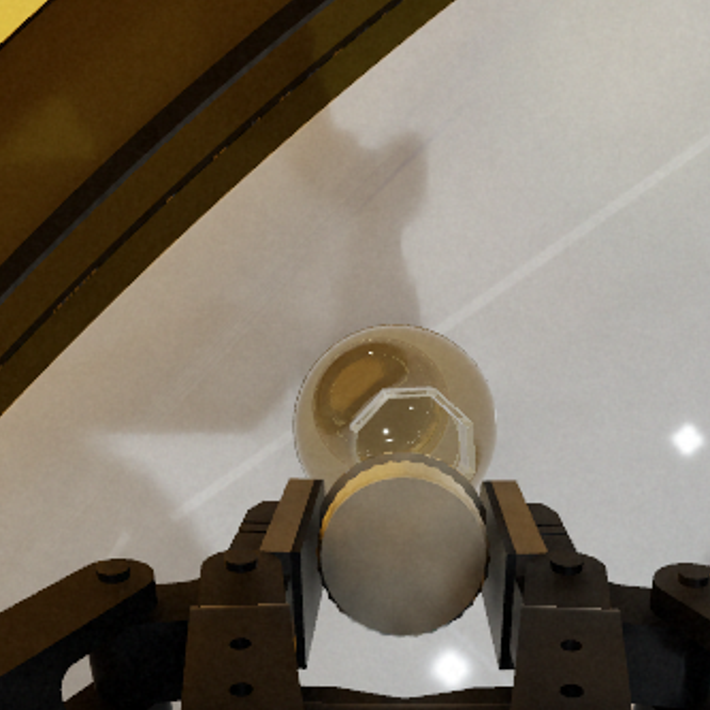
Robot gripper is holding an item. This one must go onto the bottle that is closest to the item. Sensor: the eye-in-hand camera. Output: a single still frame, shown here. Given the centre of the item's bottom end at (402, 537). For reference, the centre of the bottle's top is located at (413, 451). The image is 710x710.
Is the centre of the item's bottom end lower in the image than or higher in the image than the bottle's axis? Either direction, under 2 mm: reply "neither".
lower
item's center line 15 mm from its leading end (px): (403, 556)
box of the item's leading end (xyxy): [316, 452, 488, 618]
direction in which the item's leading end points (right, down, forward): [-0.03, 0.04, 1.00]
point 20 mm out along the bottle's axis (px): (422, 464)
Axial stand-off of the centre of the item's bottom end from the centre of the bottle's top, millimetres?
Unclear from nearly end-on: roughly 1 to 18 mm. A look from the side would help.
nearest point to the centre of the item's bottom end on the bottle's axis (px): (417, 457)
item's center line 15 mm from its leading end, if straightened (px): (408, 556)
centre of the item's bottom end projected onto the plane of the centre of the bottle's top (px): (399, 527)
